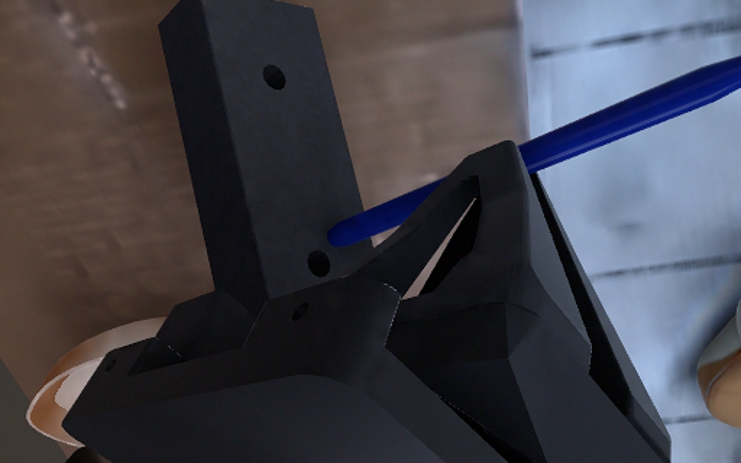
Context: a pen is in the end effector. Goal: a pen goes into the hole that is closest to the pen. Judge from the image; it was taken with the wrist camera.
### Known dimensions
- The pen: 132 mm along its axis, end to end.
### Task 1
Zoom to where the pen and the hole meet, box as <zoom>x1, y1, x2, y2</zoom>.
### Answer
<zoom>240, 190, 390, 340</zoom>
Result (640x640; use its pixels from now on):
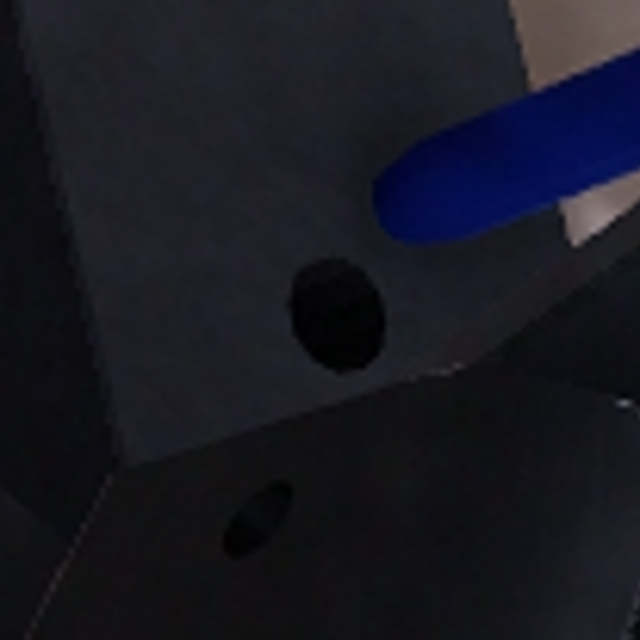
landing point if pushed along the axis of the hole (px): x=394, y=209
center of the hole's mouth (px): x=338, y=313
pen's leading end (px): x=401, y=206
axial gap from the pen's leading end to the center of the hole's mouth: 0.8 mm
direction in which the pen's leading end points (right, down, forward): [-0.74, 0.30, 0.60]
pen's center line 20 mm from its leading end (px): x=605, y=123
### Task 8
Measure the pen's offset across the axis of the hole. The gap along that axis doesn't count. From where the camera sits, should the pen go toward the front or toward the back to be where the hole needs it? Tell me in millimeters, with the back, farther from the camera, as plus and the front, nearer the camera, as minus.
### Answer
-8.8 mm
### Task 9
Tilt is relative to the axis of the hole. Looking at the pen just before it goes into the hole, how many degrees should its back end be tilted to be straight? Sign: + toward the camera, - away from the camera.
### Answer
+7.0°
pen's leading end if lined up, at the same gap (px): x=344, y=311
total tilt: 7.0°
